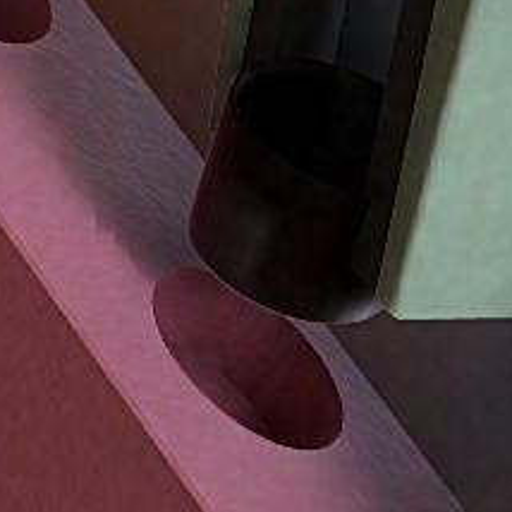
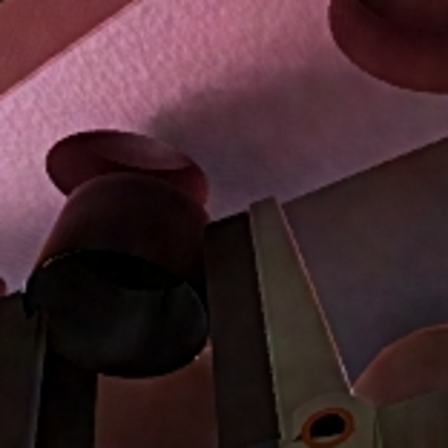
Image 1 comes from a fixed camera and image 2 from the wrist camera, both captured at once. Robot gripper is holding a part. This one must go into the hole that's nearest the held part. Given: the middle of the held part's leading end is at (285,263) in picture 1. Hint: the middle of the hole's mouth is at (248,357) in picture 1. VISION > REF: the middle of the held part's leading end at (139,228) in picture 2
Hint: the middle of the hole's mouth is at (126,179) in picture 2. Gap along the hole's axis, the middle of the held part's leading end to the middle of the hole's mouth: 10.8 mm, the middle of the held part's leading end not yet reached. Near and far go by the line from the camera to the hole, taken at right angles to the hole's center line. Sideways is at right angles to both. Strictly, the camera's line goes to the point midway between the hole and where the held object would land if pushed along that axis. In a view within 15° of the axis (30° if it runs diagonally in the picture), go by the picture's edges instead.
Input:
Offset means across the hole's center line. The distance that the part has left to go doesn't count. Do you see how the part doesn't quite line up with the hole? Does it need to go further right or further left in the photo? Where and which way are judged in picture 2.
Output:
It needs to go further left.

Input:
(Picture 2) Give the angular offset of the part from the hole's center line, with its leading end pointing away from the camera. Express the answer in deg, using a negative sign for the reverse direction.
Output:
16.3

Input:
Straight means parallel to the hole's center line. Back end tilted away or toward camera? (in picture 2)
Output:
toward

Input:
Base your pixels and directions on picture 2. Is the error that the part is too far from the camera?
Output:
No

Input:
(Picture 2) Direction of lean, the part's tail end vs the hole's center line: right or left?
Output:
left

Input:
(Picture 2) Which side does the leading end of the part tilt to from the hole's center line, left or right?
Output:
right
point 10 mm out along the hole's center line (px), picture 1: (300,301)
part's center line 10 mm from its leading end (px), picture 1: (316,194)
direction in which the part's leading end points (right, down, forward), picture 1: [-0.32, 0.79, 0.53]
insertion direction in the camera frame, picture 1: [-0.57, 0.66, 0.49]
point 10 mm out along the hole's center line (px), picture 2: (115,230)
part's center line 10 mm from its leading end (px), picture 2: (127,272)
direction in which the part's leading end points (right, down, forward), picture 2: [0.16, -0.75, 0.64]
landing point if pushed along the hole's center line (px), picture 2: (151,172)
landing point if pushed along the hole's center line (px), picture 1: (230,323)
